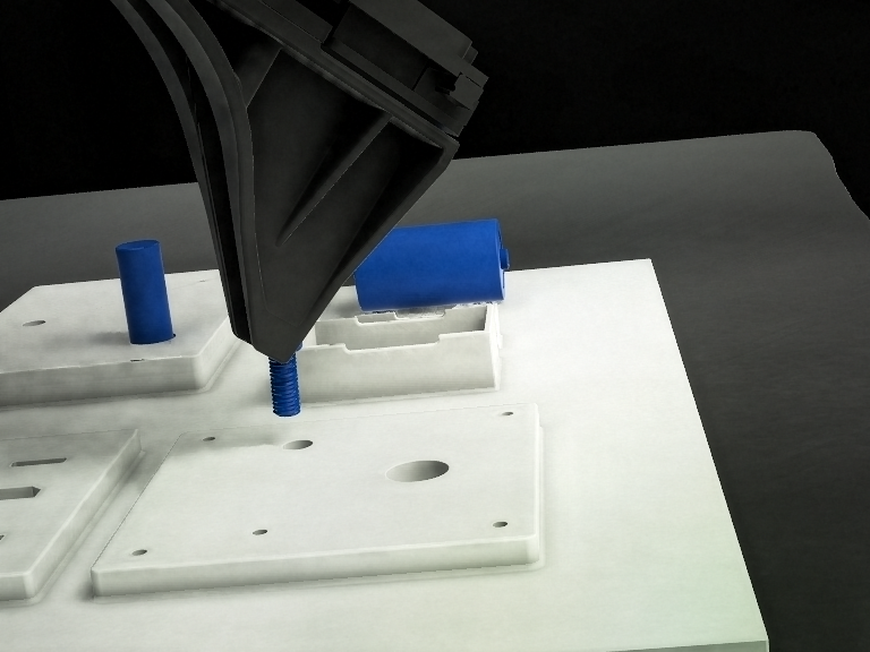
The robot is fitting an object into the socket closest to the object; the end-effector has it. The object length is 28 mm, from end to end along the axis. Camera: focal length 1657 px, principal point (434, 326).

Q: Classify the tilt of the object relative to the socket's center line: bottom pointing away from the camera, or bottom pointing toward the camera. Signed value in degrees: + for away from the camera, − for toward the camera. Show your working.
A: If it were straight, the object would be seen about 74° from end-on
It's seen about 67° from end-on
Its top leans 74 - 67 = 7° toward the camera, so its bottom points away from the camera
Final answer: 7
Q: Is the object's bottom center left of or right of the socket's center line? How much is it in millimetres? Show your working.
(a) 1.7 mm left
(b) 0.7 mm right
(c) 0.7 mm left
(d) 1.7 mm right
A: Bottom at (286, 412), socket at (297, 444)
Gap along the axis ≈ 8.8 mm
Pushed straight in, it lands at (290, 440)
Its miss has a component of 5.9 px left
Scale that way ≈ 3.41 px/mm
Offset = 5.9 / 3.41 = 1.7 mm
Final answer: a
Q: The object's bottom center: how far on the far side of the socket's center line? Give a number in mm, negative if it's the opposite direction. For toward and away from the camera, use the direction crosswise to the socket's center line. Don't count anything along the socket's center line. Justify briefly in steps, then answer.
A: Bottom at (286, 412), socket at (297, 444)
Gap along the axis ≈ 8.8 mm
Pushed straight in, it lands at (290, 440)
Its miss has a component of 5.1 px away from the camera
Scale that way ≈ 1.01 px/mm
Offset = 5.1 / 1.01 = 5.0 mm
Final answer: 5.0
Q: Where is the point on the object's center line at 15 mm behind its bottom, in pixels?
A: (282, 364)
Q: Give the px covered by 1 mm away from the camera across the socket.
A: 1.0
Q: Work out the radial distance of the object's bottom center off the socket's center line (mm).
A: 5.3 mm
